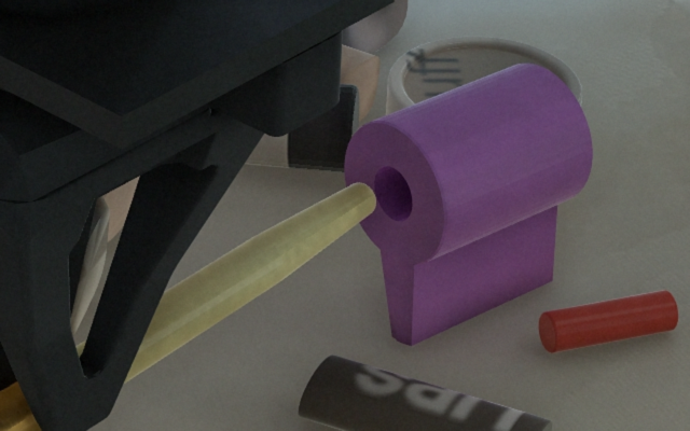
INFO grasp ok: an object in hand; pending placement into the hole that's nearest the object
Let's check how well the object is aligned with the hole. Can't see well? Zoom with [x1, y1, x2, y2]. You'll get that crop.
[200, 50, 450, 300]
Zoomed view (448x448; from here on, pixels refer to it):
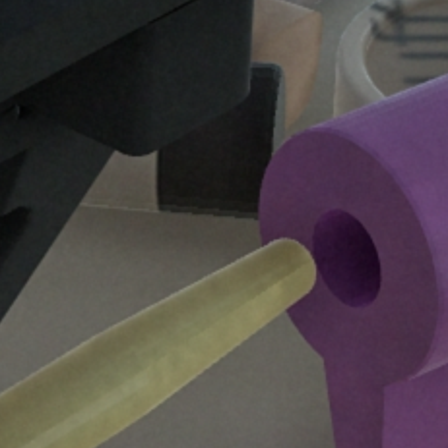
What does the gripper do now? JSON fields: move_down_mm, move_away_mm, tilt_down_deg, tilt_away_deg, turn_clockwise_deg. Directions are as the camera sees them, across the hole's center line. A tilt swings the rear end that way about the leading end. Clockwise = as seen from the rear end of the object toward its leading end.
{"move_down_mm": 1.8, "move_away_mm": 2.7, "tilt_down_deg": -8, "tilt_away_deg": 6, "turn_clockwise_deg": 0}
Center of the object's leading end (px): x=297, y=262
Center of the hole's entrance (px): x=346, y=258
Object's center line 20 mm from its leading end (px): x=188, y=334
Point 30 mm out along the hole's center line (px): x=152, y=339
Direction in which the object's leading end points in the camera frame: [0.62, -0.41, 0.66]
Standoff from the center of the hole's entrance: 8.9 mm
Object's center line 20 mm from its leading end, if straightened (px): x=166, y=316
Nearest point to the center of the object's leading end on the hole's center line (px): x=290, y=281
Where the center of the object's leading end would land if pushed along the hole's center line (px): x=353, y=239
